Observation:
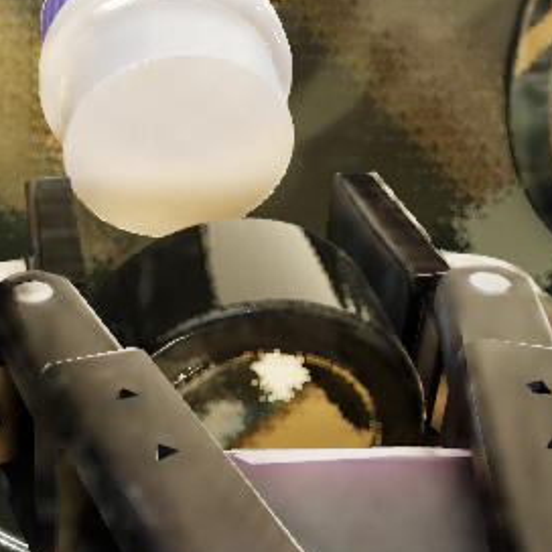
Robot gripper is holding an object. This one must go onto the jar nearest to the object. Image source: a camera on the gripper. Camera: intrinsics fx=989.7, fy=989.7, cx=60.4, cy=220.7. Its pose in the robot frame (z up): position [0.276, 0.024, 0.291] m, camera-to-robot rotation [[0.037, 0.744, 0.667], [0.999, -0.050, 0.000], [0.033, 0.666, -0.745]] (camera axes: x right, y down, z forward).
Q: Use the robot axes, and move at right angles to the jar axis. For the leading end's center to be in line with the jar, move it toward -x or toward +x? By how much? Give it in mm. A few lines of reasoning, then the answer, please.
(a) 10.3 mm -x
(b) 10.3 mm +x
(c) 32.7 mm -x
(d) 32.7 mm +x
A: Move to the right ≈ -1.7 mm, along [-0.20, 0.98, 0.00]
Move away from the viewer ≈ -10.9 mm, along [0.98, 0.20, 0.00]
x: -1.7 × -0.2 + -10.9 × 0.98 = -10.3 mm
Answer: a

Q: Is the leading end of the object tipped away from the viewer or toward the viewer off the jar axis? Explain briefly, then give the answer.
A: Leading end at [228, 347]
20 mm back along its center line: [256, 441]
If it were straight, that would be at [252, 462]
The difference has a component of 17.1 px toward the viewer
At about 4.41 px/mm, that's 17.1 / 4.41 = 3.9 mm
Its tail end leans asin(3.9 / 20) = 11° that way, so its leading end points away from the viewer
Answer: away

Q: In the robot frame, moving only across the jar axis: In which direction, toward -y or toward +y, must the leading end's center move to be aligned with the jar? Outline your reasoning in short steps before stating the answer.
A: Move to the right ≈ -1.7 mm, along [-0.20, 0.98, 0.00]
Move away from the viewer ≈ -10.9 mm, along [0.98, 0.20, 0.00]
y: -1.7 × 0.98 + -10.9 × 0.2 = -3.8 mm
Answer: -y

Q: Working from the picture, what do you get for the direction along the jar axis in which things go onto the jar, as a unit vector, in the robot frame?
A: [0.00, 0.00, -1.00]

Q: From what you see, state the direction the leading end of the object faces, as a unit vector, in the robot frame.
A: [0.20, -0.01, -0.98]

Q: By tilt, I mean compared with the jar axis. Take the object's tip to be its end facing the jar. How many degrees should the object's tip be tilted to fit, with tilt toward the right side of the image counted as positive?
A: 3°

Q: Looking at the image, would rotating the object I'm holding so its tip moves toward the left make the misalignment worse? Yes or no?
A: Yes

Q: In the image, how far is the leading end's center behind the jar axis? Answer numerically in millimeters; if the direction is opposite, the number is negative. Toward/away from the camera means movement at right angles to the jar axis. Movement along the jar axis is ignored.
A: 10.9

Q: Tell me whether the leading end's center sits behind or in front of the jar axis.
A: behind

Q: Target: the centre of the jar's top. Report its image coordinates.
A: [178, 153]

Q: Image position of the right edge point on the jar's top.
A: [295, 129]

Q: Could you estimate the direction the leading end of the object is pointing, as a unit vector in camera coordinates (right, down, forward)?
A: [-0.04, -0.50, 0.86]

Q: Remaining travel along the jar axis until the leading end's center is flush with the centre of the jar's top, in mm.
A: 33.2 mm

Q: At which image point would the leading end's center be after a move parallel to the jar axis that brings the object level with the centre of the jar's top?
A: [198, 200]
